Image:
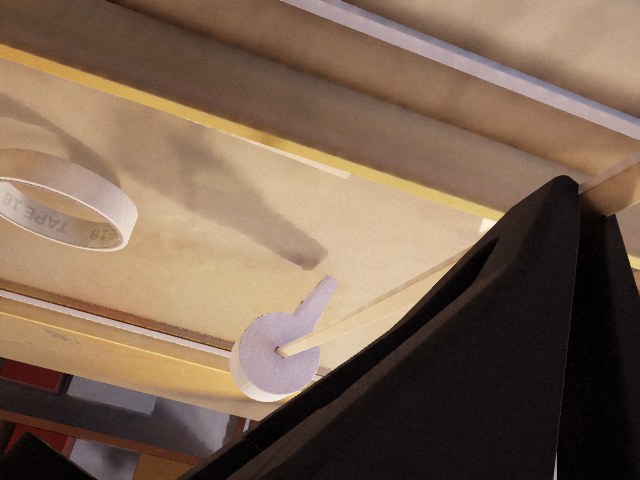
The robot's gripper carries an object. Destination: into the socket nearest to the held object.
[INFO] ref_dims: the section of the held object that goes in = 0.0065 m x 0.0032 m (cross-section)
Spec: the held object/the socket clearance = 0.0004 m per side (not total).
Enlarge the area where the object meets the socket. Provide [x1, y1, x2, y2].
[220, 310, 320, 410]
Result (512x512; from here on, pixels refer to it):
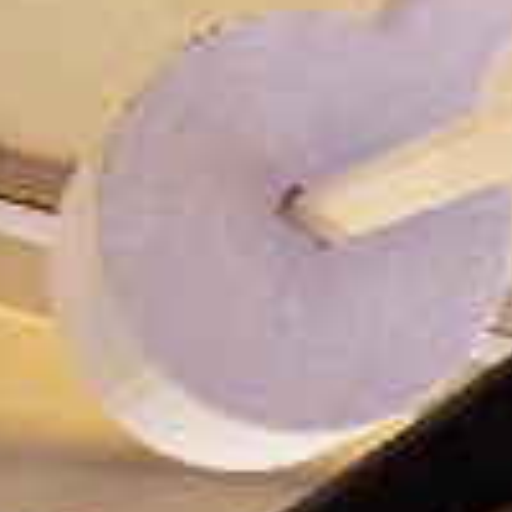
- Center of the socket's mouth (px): (309, 216)
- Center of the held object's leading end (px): (317, 216)
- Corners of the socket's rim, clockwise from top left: (294, 181), (346, 221), (325, 251), (272, 210)
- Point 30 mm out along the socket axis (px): (375, 164)
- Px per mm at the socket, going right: 8.8
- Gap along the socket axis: 3.1 mm
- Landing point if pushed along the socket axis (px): (311, 221)
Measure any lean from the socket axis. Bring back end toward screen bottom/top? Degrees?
Toward screen top, 5°
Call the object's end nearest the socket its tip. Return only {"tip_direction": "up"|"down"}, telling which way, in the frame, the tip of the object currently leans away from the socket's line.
{"tip_direction": "up"}
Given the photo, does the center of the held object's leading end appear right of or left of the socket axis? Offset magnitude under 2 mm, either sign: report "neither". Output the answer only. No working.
neither
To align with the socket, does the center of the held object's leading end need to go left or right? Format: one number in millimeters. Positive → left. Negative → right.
0.2
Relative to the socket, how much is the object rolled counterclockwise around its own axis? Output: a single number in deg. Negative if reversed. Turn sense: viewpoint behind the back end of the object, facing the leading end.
1
